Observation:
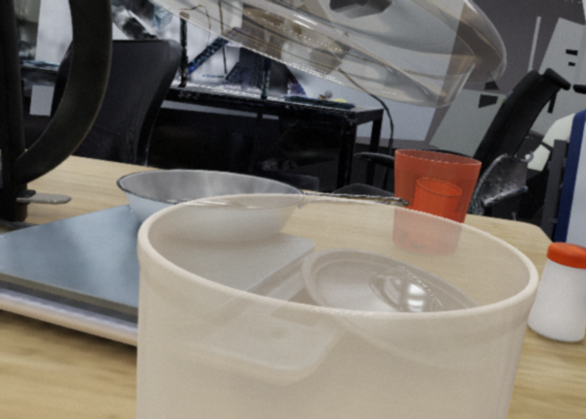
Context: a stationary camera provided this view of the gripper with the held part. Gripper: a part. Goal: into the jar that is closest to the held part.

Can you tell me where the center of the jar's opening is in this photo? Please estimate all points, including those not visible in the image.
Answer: [344, 236]
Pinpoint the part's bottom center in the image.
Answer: [286, 48]
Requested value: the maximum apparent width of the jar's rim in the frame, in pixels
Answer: 384
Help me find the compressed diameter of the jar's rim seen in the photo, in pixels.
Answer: 108
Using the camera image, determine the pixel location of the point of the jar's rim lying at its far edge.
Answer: [339, 198]
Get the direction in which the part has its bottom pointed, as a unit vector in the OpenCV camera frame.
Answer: [-0.34, 0.93, 0.10]
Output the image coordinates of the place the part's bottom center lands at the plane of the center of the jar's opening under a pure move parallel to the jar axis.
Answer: [270, 224]
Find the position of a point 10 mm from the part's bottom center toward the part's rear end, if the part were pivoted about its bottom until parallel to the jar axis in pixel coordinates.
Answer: [291, 1]
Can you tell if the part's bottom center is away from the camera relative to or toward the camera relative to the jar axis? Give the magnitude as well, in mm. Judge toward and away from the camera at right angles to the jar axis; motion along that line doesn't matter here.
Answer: 4.0 mm away
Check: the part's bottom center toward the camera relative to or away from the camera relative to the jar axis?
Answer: Away
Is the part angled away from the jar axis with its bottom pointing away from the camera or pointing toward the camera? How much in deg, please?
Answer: 5° toward
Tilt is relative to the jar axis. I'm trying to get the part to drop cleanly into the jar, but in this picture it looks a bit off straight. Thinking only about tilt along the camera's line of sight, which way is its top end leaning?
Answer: Away from the camera
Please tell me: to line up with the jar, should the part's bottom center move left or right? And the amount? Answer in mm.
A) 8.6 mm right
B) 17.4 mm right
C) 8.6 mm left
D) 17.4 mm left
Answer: B
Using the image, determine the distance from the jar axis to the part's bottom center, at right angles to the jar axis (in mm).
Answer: 17.9
